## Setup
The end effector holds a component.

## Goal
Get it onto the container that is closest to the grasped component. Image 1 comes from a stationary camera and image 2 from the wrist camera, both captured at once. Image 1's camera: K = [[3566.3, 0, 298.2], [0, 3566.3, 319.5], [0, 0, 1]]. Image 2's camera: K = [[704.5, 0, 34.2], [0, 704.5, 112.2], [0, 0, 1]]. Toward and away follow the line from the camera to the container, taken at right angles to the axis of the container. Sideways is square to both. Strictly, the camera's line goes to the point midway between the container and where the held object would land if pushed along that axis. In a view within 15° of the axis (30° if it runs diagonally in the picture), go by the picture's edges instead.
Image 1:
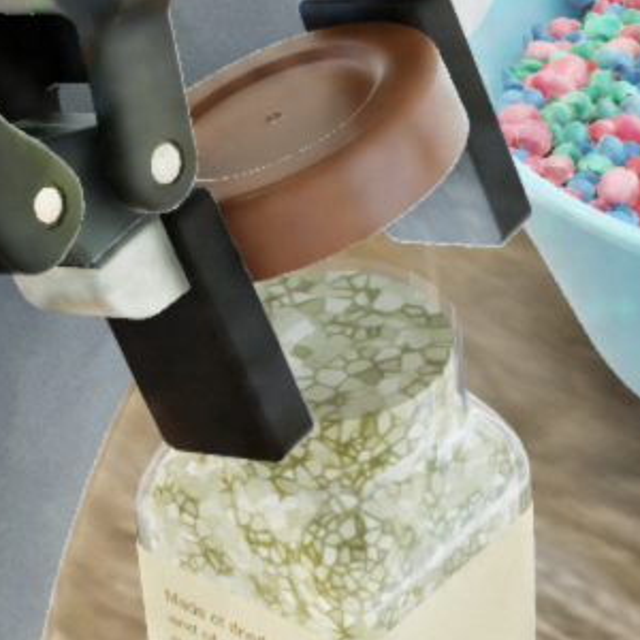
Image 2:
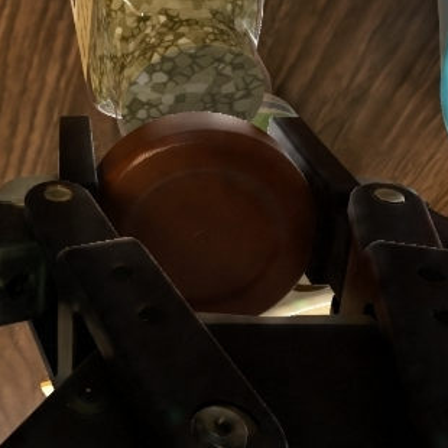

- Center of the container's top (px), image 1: [324, 336]
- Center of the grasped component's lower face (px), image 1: [307, 189]
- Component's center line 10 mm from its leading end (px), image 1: [275, 123]
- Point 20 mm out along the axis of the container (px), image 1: [316, 211]
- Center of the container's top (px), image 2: [193, 107]
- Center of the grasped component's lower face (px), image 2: [191, 211]
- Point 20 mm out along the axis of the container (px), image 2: [215, 166]
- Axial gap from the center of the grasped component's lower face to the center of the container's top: 29 mm
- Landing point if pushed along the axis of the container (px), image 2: [163, 122]
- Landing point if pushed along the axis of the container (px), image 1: [319, 371]

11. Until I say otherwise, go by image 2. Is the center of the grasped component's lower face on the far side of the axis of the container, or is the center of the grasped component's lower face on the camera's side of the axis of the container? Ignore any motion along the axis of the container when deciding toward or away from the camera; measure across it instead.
Far side

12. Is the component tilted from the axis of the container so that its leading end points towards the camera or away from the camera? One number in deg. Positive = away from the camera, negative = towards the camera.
21.5

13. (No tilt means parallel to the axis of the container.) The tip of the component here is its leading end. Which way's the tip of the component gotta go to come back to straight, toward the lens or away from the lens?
Toward

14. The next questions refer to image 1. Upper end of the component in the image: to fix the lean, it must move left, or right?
right

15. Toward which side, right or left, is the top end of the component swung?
left
